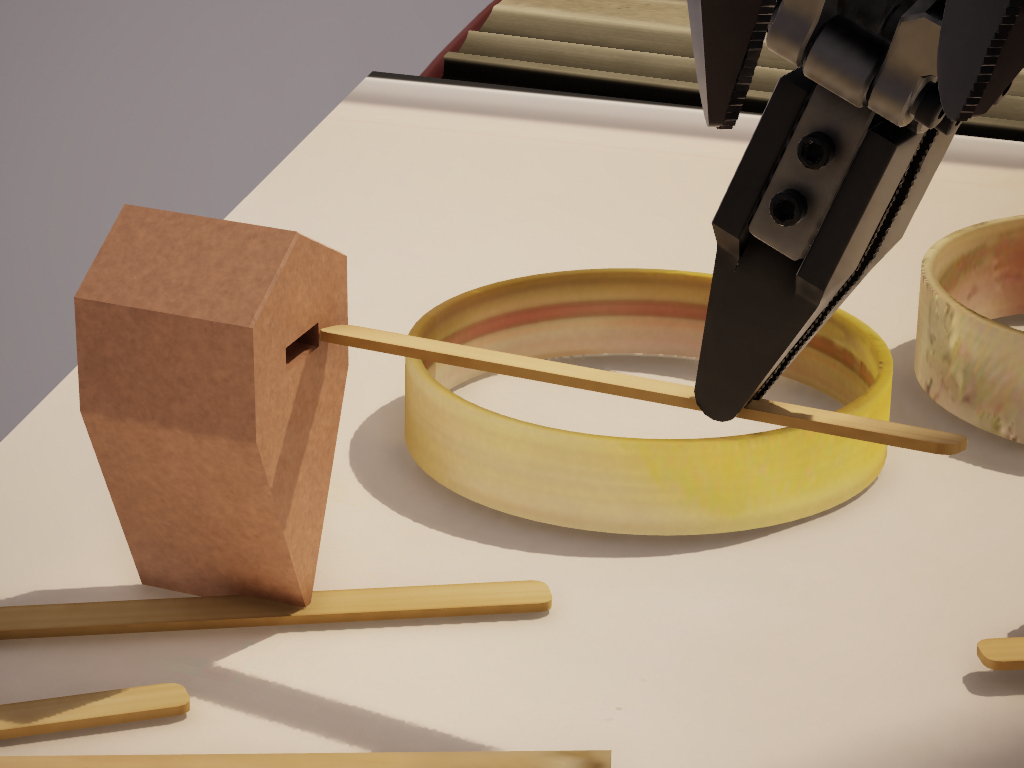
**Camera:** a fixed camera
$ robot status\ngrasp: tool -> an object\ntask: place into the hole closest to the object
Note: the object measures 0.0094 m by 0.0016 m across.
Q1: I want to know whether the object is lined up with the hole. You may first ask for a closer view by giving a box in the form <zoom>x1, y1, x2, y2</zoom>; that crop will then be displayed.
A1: <zoom>250, 190, 490, 430</zoom>
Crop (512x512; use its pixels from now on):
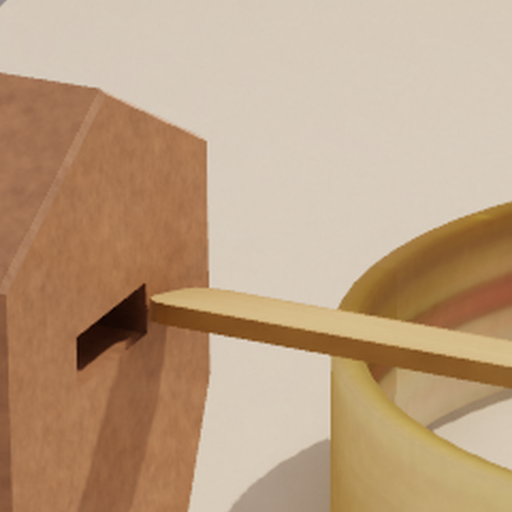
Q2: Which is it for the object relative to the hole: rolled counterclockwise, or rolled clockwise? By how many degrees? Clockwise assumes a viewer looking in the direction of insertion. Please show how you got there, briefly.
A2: Across its leading end, its midline runs from (167, 312) to (169, 292)
Matched to the hole, that would run from (168, 312) to (167, 292)
So it's rolled about 13° clockwise
So: Clockwise, 13 degrees
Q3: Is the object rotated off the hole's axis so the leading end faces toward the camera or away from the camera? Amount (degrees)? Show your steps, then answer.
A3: Leading end at (168, 302)
20 mm back along its center line: (387, 342)
If it were straight, that would be at (400, 342)
The difference has a component of 10.9 px toward the camera
At about 4.88 px/mm, that's 10.9 / 4.88 = 2.2 mm
Its tail end leans asin(2.2 / 20) = 6° that way, so its leading end points away from the camera
So: Away, 6 degrees
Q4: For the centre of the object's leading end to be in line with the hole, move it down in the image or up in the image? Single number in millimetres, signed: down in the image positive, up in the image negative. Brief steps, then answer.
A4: Leading end at (168, 302), hole at (112, 335)
Gap along the axis ≈ 0.8 mm
Pushed straight in, it lands at (159, 300)
Its miss has a component of 42.3 px up in the image
Scale that way ≈ 12.78 px/mm
Offset = 42.3 / 12.78 = 3.3 mm
So: 3.3
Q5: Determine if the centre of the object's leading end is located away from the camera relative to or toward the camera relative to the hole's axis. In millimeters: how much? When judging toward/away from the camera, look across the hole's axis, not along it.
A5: Away, 7.6 mm
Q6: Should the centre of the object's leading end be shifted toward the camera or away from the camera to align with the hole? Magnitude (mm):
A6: Toward, 7.6 mm
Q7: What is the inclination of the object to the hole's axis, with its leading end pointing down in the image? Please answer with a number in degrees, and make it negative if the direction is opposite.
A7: 0
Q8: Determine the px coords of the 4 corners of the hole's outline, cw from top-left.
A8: (76, 337), (145, 281), (146, 333), (77, 389)
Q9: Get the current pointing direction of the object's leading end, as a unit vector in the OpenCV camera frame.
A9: [-0.88, -0.16, 0.46]
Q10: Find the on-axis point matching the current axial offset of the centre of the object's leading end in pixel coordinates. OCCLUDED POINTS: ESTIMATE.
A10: (121, 337)
